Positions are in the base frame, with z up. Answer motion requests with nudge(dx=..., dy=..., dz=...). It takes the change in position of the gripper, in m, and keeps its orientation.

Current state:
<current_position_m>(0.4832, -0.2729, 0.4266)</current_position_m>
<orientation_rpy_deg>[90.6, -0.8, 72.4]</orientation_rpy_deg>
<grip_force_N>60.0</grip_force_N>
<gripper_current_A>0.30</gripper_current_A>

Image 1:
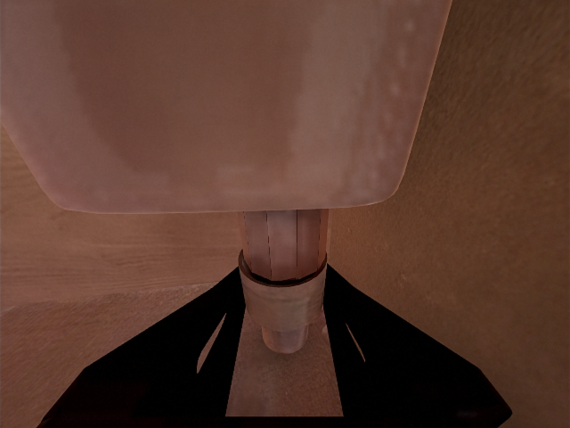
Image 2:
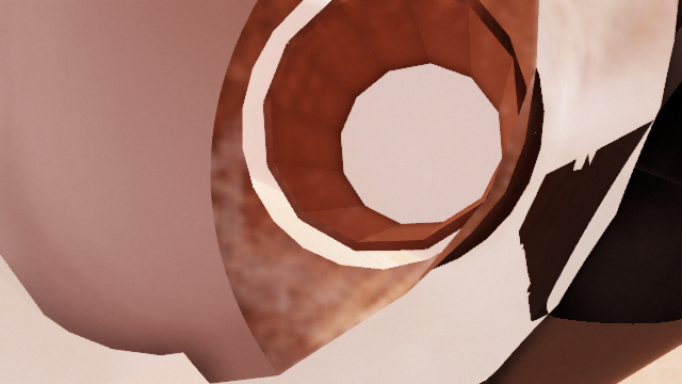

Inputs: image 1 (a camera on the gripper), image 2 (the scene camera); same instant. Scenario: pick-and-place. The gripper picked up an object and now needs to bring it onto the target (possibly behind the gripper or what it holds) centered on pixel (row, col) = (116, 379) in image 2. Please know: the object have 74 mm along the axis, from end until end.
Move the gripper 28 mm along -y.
nudge(dx=0.0000, dy=-0.0280, dz=0.0000)
